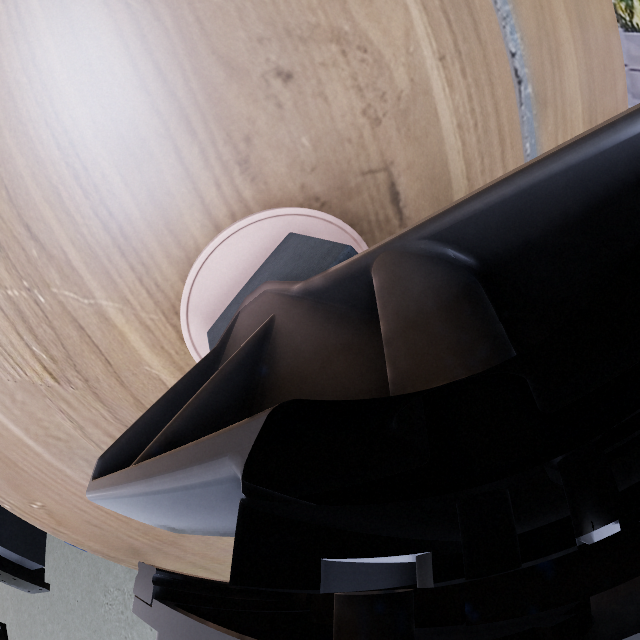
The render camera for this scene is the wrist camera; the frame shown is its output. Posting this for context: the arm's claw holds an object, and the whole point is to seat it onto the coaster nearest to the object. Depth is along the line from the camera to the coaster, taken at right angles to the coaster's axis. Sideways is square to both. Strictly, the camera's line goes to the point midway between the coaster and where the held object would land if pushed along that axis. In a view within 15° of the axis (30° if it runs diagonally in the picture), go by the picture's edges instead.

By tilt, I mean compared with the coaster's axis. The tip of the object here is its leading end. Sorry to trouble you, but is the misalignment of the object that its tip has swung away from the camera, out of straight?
Yes

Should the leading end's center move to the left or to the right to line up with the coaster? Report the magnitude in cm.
0.0 cm

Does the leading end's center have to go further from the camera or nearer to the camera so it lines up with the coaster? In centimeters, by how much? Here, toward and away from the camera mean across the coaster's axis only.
further, 0.1 cm

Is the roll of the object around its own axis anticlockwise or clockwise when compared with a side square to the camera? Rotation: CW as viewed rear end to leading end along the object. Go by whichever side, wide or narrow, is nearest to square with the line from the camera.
anticlockwise

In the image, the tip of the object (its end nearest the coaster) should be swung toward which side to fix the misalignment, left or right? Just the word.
right

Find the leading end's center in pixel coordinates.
(291, 318)

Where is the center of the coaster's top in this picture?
(287, 312)

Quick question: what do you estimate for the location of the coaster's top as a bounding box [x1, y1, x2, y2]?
[187, 213, 373, 388]

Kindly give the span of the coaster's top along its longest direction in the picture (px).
194 px

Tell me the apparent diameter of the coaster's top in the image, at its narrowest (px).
165 px

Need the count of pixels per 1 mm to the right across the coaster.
2.2

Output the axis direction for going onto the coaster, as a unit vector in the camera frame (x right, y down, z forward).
[-0.38, -0.48, 0.79]

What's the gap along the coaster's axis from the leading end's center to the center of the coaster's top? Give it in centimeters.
0.7 cm

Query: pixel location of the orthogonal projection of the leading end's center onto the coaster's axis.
(291, 320)

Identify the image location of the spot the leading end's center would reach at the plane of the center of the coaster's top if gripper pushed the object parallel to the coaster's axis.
(287, 310)
